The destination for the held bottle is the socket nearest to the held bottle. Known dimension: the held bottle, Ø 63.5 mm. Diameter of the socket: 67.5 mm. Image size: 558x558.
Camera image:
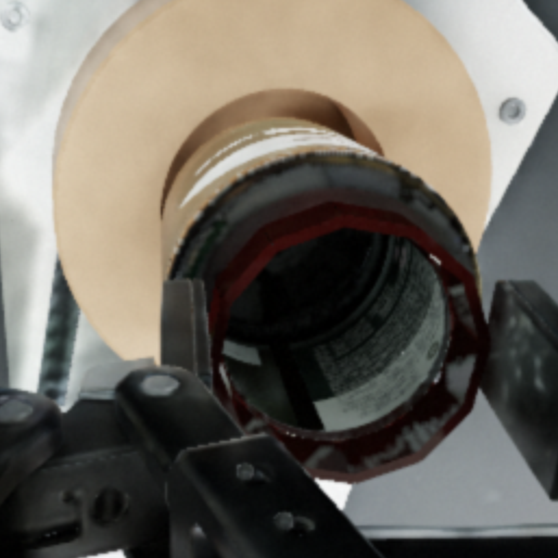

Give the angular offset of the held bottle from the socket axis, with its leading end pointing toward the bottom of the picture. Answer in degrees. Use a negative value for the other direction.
6.5

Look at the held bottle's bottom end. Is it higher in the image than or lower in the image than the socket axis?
Lower

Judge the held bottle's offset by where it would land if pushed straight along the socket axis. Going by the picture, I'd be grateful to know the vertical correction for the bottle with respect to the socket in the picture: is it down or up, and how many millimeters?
Up, 4.6 mm

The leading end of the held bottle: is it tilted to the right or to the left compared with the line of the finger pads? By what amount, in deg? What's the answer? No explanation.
Left, 0.8 deg

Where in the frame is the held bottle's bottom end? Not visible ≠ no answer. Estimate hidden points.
(272, 231)

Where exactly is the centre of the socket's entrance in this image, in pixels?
(277, 209)

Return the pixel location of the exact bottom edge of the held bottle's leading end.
(269, 333)

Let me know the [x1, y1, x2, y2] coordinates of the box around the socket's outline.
[161, 88, 391, 317]

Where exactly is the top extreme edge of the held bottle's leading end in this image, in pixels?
(276, 121)

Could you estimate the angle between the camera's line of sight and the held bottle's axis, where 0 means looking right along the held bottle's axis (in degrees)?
12.8 deg

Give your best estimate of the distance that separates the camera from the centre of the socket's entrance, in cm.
27.9 cm

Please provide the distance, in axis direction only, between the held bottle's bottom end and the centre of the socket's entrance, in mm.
6.2 mm

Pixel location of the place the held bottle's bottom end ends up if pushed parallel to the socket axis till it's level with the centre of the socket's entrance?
(268, 224)
